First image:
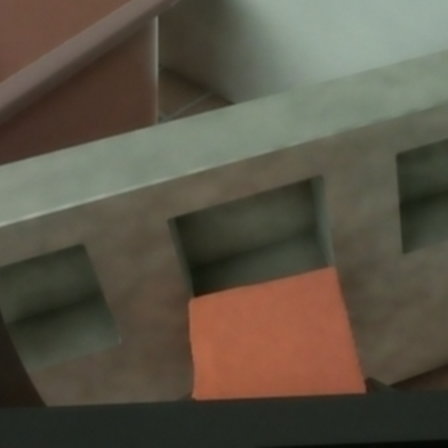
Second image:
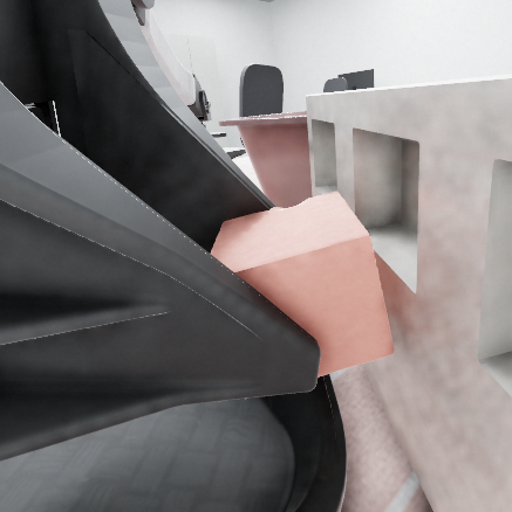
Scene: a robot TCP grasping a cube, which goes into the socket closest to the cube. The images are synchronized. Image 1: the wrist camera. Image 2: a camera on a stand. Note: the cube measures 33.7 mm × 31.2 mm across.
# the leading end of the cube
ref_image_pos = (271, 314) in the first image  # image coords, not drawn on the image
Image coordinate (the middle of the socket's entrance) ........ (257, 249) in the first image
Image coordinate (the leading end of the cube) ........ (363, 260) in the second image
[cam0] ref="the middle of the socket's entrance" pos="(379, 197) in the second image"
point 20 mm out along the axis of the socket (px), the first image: (277, 322)
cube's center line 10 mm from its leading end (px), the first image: (277, 357)
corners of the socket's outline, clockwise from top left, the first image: (165, 219), (322, 174), (337, 275), (196, 319)
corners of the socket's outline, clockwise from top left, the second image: (352, 127), (419, 141), (416, 295), (355, 230)
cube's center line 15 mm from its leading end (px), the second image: (309, 275)
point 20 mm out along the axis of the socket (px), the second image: (303, 208)
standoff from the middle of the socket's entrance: 4.6 mm
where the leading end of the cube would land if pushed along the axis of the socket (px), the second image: (379, 257)
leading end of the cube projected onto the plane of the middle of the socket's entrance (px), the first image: (267, 299)
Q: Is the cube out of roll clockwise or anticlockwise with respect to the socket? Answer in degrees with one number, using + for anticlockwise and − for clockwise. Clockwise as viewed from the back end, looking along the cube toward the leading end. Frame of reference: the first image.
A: 1
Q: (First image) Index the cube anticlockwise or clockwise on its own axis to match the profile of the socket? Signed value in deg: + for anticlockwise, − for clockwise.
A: -1
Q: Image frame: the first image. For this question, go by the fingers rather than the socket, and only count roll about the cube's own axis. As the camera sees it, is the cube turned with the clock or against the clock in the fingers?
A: against
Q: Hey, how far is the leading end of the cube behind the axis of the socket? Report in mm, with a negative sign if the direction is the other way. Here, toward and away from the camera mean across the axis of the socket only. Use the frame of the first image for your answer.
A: 17.2
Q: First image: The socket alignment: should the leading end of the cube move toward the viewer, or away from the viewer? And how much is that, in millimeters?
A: 17.2 mm toward
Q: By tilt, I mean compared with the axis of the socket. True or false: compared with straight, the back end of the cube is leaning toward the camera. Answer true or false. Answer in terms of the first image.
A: false
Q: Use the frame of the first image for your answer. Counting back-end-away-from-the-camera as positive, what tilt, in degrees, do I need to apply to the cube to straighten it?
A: -10 degrees
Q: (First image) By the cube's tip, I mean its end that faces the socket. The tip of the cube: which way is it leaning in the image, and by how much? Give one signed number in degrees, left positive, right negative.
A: -6°
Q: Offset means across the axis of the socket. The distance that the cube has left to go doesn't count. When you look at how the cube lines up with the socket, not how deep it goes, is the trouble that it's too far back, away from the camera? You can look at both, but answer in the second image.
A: Yes
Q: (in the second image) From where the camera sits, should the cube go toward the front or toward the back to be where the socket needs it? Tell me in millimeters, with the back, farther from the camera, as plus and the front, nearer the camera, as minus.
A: -7.9 mm
